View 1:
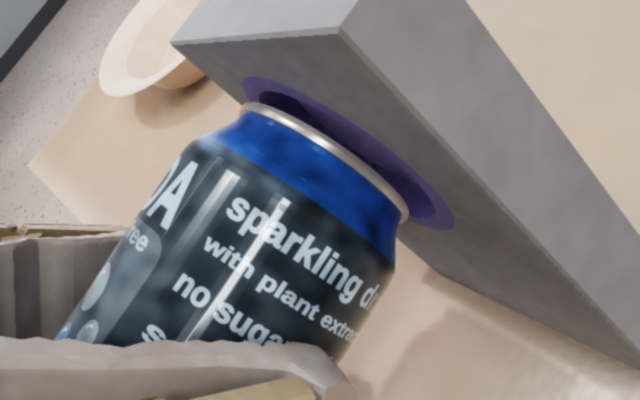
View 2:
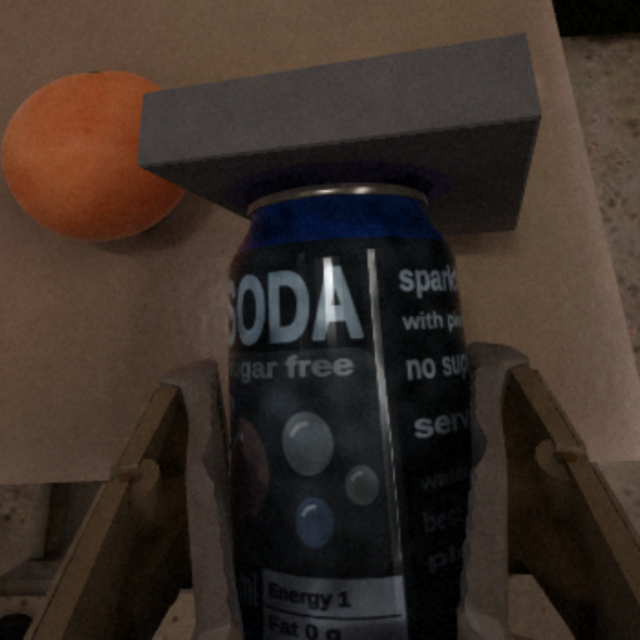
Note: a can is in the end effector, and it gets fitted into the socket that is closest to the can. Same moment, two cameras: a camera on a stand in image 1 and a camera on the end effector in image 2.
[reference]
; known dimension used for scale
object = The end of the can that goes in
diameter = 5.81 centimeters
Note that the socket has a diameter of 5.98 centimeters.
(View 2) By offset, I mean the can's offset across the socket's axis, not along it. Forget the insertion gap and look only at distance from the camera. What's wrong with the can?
Too close to the camera.
